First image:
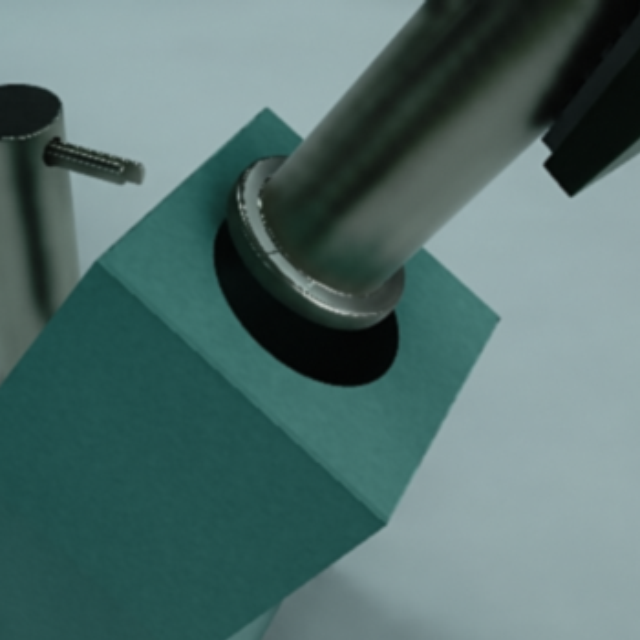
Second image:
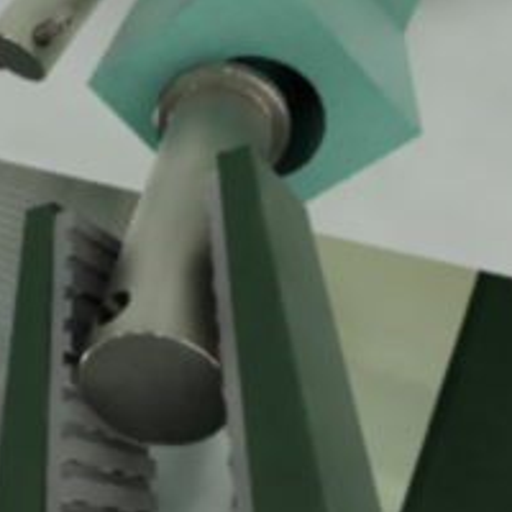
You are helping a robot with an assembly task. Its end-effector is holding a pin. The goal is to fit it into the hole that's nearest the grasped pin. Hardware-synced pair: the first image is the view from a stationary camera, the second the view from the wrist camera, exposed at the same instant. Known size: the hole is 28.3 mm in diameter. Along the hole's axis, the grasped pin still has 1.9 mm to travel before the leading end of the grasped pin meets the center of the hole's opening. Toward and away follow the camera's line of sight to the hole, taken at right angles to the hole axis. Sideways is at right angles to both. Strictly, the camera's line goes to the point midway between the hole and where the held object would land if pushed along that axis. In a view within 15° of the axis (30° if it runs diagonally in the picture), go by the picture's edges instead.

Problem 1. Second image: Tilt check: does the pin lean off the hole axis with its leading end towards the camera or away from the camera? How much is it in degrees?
away, 0.5 degrees
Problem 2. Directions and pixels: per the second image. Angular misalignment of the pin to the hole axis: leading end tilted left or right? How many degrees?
right, 0.3 degrees
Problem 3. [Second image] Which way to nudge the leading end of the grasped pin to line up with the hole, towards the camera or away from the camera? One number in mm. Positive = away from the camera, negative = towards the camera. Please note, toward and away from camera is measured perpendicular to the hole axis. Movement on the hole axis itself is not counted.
0
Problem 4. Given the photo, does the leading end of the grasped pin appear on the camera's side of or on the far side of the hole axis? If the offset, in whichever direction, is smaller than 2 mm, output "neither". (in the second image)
neither
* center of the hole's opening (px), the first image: (308, 291)
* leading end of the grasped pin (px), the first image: (309, 248)
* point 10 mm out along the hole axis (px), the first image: (355, 245)
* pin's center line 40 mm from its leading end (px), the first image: (523, 26)
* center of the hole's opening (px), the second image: (252, 120)
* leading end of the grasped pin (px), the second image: (222, 119)
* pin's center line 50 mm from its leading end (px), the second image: (177, 301)
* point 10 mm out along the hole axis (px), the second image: (247, 148)
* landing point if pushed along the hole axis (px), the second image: (223, 114)
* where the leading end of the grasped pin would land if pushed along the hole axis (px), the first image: (301, 256)
